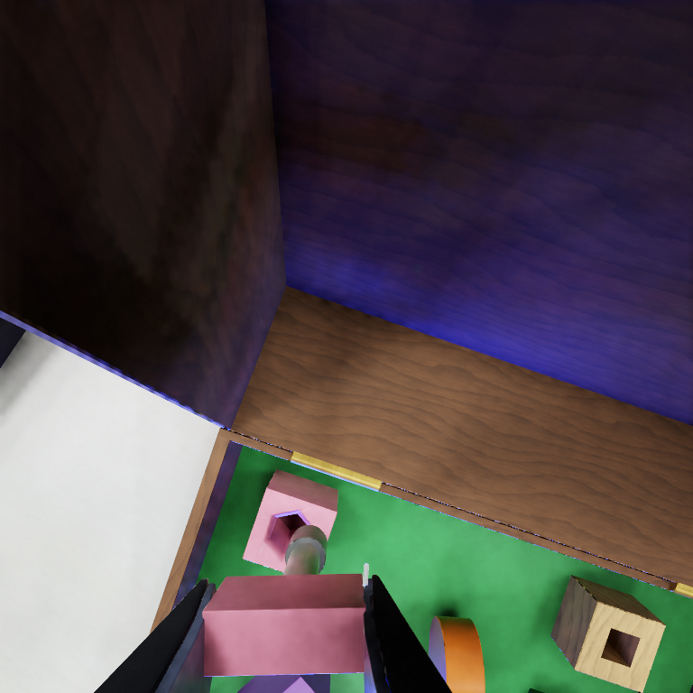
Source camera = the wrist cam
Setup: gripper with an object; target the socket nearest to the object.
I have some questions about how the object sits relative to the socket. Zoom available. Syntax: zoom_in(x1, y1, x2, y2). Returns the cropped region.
zoom_in(230, 430, 440, 640)
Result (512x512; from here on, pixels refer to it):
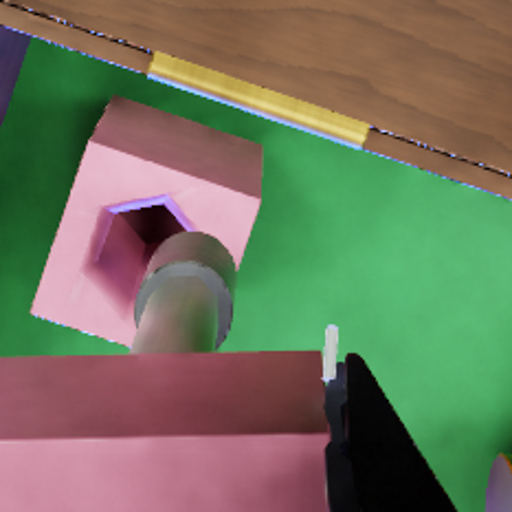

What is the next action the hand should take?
Tilt the object's tail end 7° farther from the camera, pivoting on its leading end. Move the object 6.6 mm left and 6.3 mm farther from the camera. Then guide it straight in.

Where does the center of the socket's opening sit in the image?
[145, 257]

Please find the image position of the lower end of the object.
[192, 277]

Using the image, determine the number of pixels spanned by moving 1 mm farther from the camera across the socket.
7.1

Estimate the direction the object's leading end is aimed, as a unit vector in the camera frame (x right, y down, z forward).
[0.00, 0.11, 0.99]

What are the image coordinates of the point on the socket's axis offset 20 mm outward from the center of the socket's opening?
[128, 320]

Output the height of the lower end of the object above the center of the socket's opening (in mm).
18.3 mm

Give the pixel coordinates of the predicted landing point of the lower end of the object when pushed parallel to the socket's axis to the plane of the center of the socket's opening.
[201, 224]
